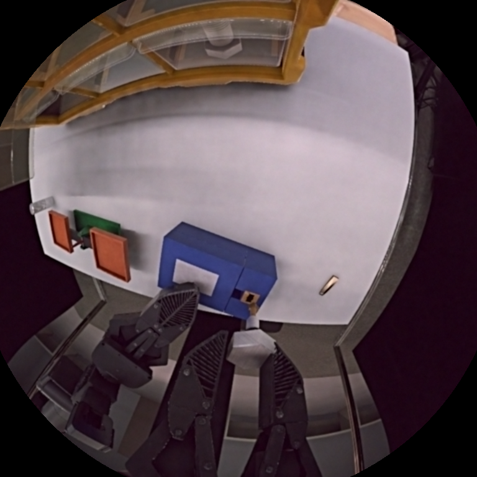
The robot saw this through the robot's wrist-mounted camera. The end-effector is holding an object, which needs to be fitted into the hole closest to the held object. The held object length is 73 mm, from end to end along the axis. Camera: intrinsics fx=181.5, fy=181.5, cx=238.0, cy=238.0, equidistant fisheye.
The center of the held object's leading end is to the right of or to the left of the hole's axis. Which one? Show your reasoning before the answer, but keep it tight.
Leading end at [253, 303], hole at [249, 298]
Gap along the axis ≈ 11.4 mm
Pushed straight in, it lands at [254, 296]
Its miss has a component of 3.8 px to the right
Scale that way ≈ 0.87 px/mm
Offset = 3.8 / 0.87 = 4.4 mm
Answer: Right
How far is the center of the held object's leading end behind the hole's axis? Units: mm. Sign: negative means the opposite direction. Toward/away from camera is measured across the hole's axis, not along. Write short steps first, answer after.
Leading end at [253, 303], hole at [249, 298]
Gap along the axis ≈ 11.4 mm
Pushed straight in, it lands at [254, 296]
Its miss has a component of 2.4 px toward the viewer
Scale that way ≈ 0.64 px/mm
Offset = 2.4 / 0.64 = 3.8 mm
Answer: -3.8
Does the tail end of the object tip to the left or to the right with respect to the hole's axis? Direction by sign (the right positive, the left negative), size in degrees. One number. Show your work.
Leading end at [253, 303]
50 mm back along its center line: [252, 337]
If it were straight, that would be at [250, 340]
The difference has a component of 1.1 px to the right
At about 1.13 px/mm, that's 1.1 / 1.13 = 1.0 mm
Its tail end leans asin(1.0 / 50) = 1° that way, so its leading end points to the left
Answer: +1
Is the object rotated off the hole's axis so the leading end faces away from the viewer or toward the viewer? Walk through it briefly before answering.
Leading end at [253, 303]
50 mm back along its center line: [252, 337]
If it were straight, that would be at [250, 340]
The difference has a component of 2.5 px toward the viewer
At about 0.62 px/mm, that's 2.5 / 0.62 = 4.0 mm
Its tail end leans asin(4.0 / 50) = 5° that way, so its leading end points away from the viewer
Answer: Away
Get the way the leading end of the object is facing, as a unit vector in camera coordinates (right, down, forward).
[0.09, -0.32, 0.94]
